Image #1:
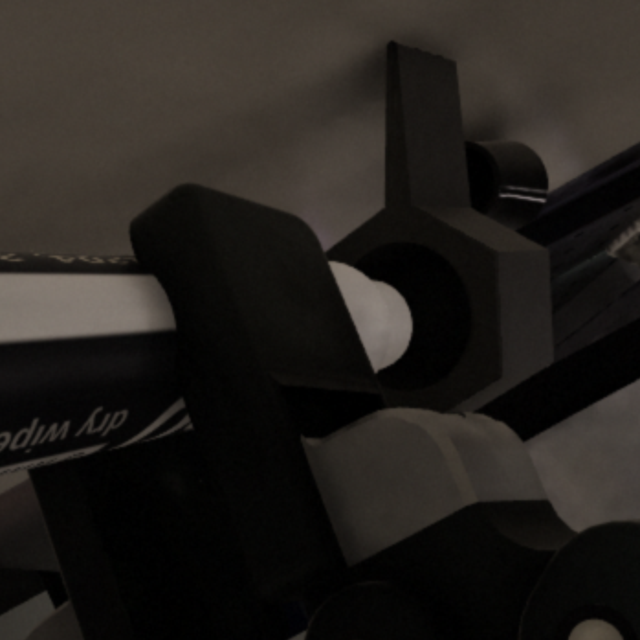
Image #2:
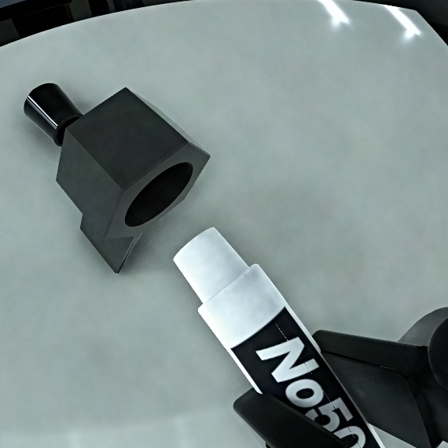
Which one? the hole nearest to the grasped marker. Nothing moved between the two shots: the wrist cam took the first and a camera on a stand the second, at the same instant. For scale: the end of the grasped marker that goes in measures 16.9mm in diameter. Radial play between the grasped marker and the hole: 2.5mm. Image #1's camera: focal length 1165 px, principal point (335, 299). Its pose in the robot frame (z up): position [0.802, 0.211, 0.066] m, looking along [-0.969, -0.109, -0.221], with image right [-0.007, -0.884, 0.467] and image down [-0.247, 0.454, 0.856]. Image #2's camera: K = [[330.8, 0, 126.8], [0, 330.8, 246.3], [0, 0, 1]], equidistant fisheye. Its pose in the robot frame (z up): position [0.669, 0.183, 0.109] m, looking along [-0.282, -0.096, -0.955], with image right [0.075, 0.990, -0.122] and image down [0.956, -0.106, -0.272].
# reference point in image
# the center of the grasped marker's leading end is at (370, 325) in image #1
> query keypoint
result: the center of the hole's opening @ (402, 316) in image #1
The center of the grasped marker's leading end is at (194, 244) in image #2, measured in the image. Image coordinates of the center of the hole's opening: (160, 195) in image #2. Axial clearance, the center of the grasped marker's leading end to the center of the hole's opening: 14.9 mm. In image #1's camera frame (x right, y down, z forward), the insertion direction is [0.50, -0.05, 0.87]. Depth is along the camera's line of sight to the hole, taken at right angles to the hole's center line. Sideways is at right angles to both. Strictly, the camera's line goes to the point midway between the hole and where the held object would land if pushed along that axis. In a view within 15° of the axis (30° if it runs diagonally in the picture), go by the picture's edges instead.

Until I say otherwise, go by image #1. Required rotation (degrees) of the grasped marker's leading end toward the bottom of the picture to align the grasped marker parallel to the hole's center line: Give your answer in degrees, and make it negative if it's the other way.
-1
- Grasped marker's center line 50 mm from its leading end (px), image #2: (319, 414)
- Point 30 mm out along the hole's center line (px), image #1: (294, 331)
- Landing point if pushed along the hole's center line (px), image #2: (152, 198)
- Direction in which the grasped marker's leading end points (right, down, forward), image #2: [-0.56, -0.77, 0.30]
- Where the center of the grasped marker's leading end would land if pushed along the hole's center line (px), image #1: (419, 318)
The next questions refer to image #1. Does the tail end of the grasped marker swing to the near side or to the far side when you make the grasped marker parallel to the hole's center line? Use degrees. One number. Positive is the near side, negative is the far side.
-3
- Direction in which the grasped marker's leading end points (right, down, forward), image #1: [0.45, -0.02, 0.89]
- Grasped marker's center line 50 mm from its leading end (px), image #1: (151, 346)
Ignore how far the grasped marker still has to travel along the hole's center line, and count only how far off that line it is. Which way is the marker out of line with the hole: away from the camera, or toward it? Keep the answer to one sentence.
It is out of line toward the camera.
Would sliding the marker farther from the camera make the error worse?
No
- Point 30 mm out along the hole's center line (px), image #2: (243, 288)
